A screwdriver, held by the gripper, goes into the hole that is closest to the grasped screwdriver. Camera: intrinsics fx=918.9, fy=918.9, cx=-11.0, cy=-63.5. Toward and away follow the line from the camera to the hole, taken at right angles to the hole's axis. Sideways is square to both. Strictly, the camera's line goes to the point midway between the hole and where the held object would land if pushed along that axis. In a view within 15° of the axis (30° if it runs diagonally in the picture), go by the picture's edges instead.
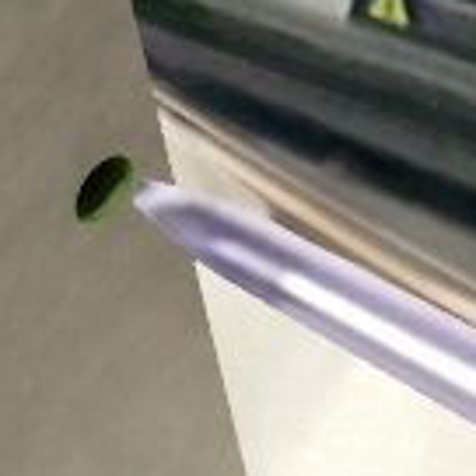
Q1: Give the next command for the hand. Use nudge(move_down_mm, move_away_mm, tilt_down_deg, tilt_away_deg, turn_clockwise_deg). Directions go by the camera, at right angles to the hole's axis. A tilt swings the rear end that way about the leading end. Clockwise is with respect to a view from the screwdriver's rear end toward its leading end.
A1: nudge(1.7, 4.3, 10, -11, 0)
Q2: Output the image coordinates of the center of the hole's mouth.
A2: (104, 189)
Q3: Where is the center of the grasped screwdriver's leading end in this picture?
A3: (140, 191)
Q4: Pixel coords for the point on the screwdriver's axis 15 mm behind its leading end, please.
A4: (326, 292)
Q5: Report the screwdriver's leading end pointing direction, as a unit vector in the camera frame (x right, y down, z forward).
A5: [-0.77, -0.32, 0.55]
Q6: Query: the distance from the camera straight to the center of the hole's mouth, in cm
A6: 8.2 cm
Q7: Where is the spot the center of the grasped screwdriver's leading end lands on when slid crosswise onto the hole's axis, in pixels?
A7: (149, 225)
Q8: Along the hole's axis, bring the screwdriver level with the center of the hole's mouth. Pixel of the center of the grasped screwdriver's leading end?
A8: (95, 155)
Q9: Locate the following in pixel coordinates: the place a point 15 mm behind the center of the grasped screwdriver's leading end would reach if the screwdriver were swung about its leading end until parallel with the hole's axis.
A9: (300, 317)
